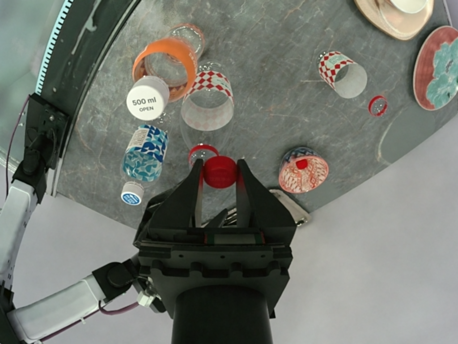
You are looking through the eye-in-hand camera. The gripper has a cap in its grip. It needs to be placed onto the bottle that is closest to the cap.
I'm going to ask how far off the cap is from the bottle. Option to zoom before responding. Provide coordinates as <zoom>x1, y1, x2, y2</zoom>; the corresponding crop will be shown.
<zoom>160, 110, 270, 220</zoom>
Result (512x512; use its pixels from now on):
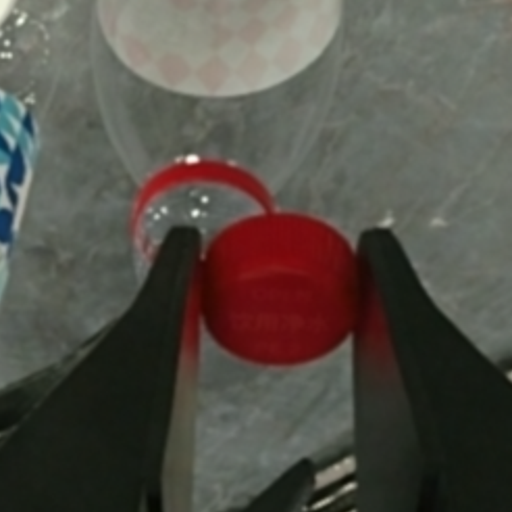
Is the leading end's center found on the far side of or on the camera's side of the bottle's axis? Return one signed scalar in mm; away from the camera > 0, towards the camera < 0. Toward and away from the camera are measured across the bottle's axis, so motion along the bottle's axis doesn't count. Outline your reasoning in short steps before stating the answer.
Leading end at (279, 270), bottle at (201, 276)
Gap along the axis ≈ 1.1 mm
Pushed straight on, it lands at (279, 265)
Its miss has a component of 12.6 px towards the camera
Scale that way ≈ 3.81 px/mm
Offset = 12.6 / 3.81 = 3.3 mm
Final answer: -3.3
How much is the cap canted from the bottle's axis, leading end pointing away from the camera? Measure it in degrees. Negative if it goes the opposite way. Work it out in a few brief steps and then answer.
Leading end at (279, 270)
10 mm back along its center line: (279, 310)
If it were straight, that would be at (280, 310)
The difference has a component of 0.1 px away from the camera
At about 3.84 px/mm, that's 0.1 / 3.84 = 0.0 mm
Its tail end leans asin(0.0 / 10) = 0° that way
Final answer: 0
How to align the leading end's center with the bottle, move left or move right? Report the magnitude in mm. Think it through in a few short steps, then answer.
Leading end at (279, 270), bottle at (201, 276)
Gap along the axis ≈ 1.1 mm
Pushed straight on, it lands at (279, 265)
Its miss has a component of 77.9 px right
Scale that way ≈ 5.39 px/mm
Offset = 77.9 / 5.39 = 14.5 mm
Final answer: 14.5 mm left
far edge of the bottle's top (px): (202, 320)
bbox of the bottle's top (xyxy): [137, 230, 265, 319]
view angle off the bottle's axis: 46°
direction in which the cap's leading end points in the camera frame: [-0.03, -0.72, 0.69]
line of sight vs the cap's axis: 45°
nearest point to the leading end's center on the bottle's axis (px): (201, 281)
